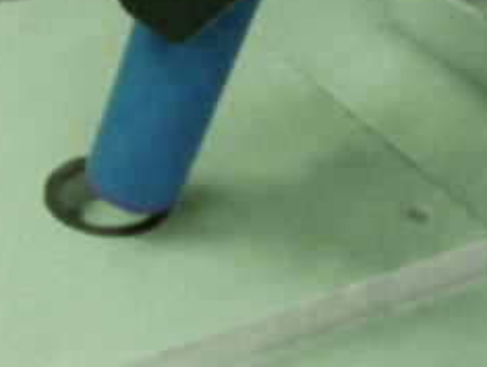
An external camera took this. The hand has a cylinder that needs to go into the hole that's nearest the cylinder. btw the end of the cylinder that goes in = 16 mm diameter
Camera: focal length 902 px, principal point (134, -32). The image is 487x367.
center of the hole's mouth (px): (110, 193)
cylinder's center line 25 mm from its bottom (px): (178, 56)
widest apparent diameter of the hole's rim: 102 px
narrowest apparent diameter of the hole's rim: 64 px
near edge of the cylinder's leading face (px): (130, 215)
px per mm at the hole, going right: 6.0
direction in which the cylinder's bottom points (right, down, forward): [-0.27, 0.84, 0.47]
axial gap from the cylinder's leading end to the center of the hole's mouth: 6.1 mm
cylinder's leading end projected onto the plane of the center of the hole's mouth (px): (130, 210)
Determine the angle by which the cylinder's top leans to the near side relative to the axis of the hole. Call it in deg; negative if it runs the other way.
6
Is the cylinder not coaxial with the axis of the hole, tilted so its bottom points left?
yes
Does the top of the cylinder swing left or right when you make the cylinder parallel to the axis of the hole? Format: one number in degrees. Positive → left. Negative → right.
12
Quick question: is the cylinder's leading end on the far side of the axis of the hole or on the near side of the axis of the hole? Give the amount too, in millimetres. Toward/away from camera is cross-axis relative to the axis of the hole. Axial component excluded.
near side, 4.1 mm
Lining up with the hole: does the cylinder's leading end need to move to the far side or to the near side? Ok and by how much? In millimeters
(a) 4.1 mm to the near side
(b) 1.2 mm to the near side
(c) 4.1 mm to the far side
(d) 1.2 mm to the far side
c
